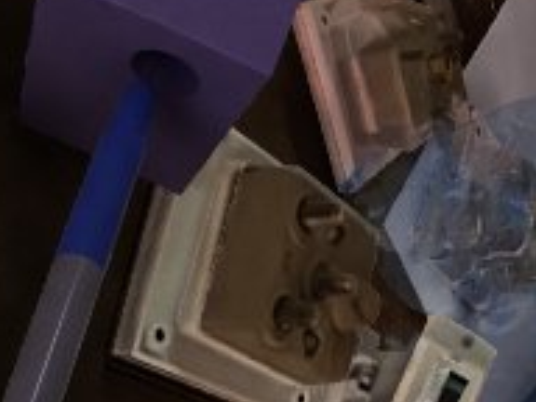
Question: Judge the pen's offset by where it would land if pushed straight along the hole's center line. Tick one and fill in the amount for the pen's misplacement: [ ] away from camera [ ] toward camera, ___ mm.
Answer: Away from camera, 4 mm
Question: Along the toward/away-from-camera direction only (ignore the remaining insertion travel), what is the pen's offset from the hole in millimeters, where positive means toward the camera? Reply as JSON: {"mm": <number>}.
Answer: {"mm": -4}
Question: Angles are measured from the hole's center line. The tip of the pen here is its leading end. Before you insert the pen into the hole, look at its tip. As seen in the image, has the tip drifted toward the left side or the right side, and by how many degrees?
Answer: The left side, 4 degrees
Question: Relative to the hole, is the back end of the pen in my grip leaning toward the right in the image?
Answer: Yes
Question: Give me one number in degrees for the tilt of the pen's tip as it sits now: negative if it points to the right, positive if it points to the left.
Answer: +4°
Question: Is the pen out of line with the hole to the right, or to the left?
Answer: left
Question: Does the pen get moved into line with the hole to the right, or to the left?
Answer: right
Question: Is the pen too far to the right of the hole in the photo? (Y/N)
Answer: N
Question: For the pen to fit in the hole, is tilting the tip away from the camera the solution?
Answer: No
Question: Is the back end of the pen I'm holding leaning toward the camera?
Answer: Yes.
